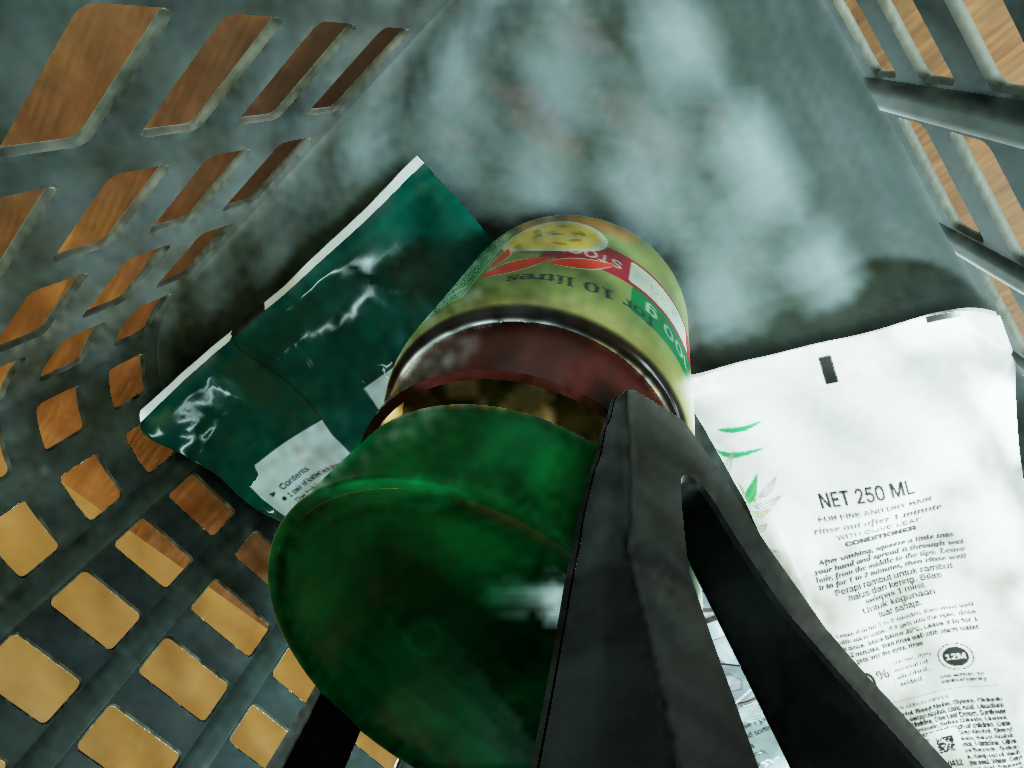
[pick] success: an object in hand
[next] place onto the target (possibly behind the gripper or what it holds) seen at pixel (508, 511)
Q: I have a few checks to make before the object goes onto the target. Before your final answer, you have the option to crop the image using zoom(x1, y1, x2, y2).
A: zoom(230, 188, 810, 768)
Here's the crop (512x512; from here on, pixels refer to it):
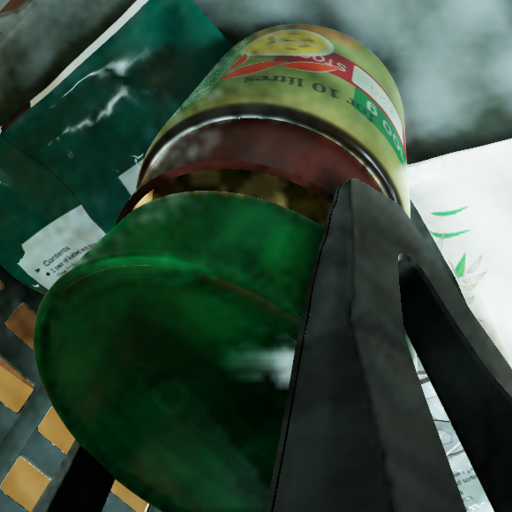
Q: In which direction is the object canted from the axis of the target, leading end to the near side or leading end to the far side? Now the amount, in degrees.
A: far side, 1°
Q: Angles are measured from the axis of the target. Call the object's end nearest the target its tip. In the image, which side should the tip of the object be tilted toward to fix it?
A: Left
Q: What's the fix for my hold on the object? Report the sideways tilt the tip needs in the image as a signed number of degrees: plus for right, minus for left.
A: -8°
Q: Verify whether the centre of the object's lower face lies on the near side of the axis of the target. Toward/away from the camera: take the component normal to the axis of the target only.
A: no
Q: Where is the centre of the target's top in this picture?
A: (245, 285)
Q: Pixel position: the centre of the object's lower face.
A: (242, 338)
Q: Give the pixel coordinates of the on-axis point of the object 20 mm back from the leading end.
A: (200, 421)
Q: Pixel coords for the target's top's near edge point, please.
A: (281, 168)
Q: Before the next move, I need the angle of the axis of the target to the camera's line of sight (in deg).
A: 45°
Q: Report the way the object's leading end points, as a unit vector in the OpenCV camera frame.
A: [0.34, -0.45, 0.83]
